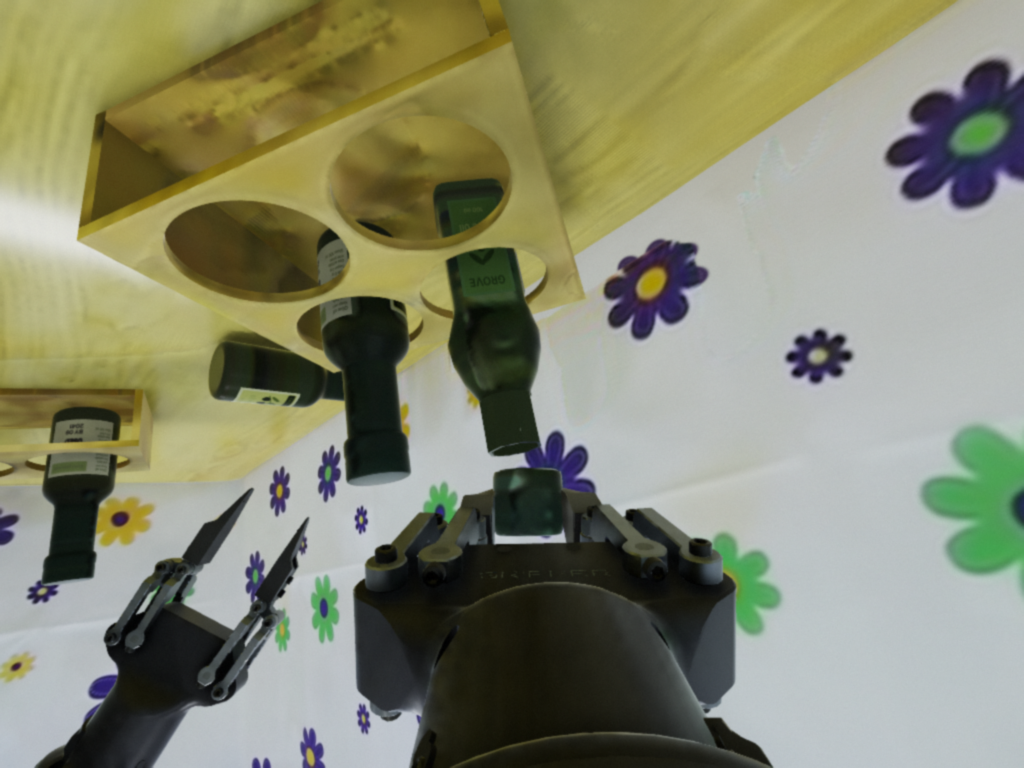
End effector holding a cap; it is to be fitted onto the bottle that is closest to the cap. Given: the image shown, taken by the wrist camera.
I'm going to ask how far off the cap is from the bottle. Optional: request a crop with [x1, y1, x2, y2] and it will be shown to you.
[440, 400, 600, 560]
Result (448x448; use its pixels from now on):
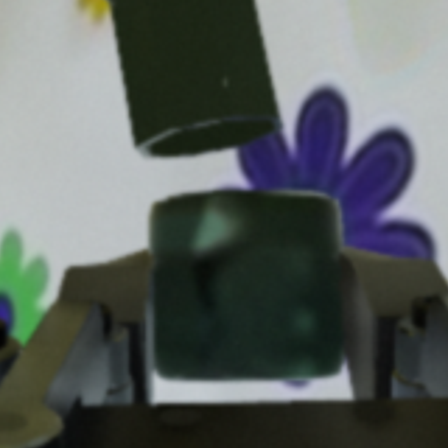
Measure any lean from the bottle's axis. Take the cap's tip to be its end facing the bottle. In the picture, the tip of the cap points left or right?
right
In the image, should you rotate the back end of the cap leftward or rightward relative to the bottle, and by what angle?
Rightward, 10°
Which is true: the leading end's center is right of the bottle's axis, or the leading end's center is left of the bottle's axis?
Right
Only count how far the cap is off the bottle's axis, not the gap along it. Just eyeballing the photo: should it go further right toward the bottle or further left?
It should go further left.
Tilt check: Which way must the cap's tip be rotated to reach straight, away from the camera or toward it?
The tip must be rotated 4° away from the camera.
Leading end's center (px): (244, 197)
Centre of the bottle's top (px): (210, 138)
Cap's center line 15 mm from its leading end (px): (246, 290)
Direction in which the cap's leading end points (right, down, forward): [-0.02, -0.96, 0.27]
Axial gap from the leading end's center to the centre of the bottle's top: 10.8 mm
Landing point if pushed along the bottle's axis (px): (231, 134)
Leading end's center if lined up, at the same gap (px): (223, 201)
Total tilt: 11 degrees
